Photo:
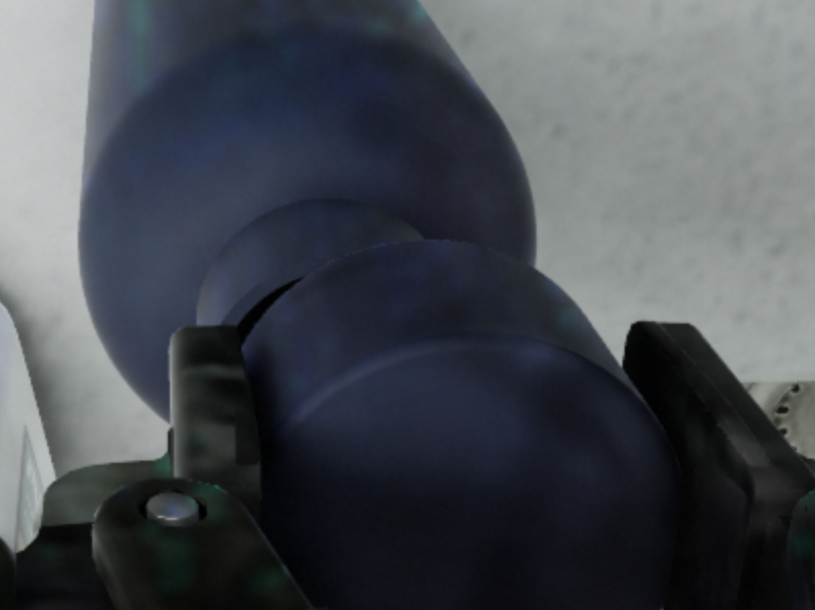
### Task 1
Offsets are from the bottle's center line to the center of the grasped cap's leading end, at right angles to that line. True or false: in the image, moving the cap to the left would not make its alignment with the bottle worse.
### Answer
True
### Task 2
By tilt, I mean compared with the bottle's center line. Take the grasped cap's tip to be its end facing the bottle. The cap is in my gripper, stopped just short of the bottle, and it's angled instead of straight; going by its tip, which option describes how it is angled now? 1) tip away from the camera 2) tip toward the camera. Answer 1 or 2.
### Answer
1
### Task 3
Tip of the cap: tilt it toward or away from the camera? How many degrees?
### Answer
Toward, 2°
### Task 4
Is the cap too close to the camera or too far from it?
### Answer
Too close
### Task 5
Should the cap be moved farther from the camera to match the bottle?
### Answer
Yes
